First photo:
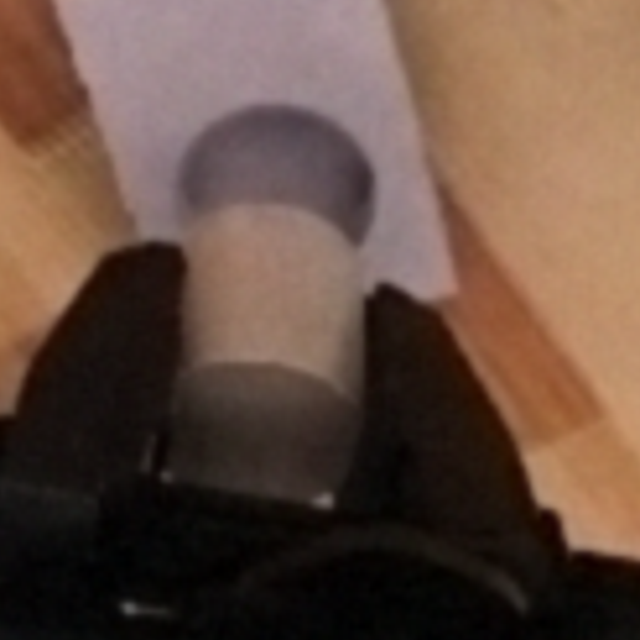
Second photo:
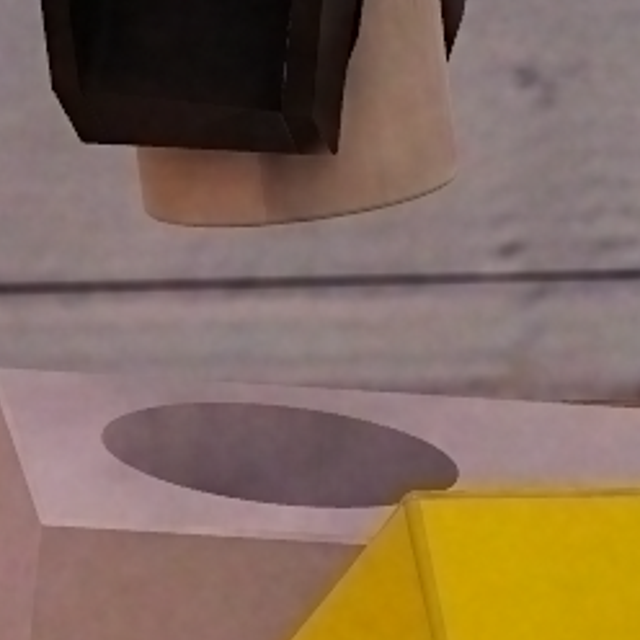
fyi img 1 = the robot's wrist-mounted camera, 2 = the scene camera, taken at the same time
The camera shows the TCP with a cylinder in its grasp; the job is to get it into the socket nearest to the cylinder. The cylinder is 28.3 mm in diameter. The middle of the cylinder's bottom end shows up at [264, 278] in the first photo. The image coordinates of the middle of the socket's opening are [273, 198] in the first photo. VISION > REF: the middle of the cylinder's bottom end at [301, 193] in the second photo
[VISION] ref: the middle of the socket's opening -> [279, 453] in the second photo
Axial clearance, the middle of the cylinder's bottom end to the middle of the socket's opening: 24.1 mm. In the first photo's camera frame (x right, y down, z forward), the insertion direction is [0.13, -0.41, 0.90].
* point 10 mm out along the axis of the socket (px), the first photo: [272, 227]
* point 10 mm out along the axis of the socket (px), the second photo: [291, 347]
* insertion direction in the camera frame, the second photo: [-0.09, 0.95, 0.29]
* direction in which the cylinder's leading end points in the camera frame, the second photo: [0.14, 0.96, 0.24]
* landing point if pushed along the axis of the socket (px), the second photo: [272, 450]
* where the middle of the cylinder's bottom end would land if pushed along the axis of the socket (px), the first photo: [269, 203]

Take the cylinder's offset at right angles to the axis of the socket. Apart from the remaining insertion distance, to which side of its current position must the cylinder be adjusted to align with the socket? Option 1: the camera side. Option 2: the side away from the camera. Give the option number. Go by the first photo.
1

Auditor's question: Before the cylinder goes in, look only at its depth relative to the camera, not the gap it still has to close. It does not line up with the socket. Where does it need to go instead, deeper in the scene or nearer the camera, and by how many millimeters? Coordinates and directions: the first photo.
Nearer the camera, 0.8 mm

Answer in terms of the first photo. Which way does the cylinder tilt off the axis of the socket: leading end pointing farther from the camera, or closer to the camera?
closer

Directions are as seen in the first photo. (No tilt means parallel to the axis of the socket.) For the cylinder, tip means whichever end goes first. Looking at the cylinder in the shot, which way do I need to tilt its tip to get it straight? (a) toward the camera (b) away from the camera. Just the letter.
b
